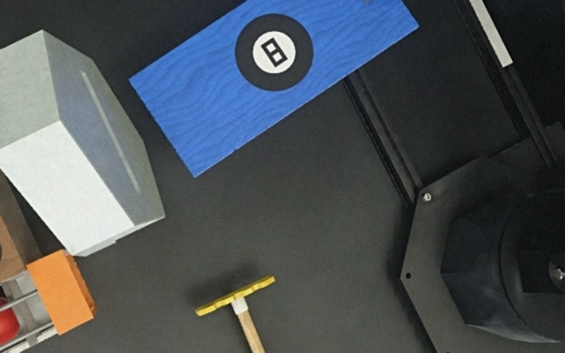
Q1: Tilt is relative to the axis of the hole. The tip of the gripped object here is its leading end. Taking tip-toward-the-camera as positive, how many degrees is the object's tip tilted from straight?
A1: 4 degrees

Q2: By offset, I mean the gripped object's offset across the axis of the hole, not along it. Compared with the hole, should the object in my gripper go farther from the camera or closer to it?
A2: It should go closer to the camera.

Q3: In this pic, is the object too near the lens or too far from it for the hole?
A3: Too far

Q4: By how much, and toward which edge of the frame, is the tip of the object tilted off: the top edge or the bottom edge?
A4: 8° toward the bottom edge

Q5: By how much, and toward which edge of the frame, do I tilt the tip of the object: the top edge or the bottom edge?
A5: 8° toward the top edge

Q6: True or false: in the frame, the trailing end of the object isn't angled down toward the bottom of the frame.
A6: True

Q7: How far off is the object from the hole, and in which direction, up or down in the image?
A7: 12.0 mm down

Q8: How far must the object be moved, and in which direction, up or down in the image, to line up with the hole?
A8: 12.0 mm up

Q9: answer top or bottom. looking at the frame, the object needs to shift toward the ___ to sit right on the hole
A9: top
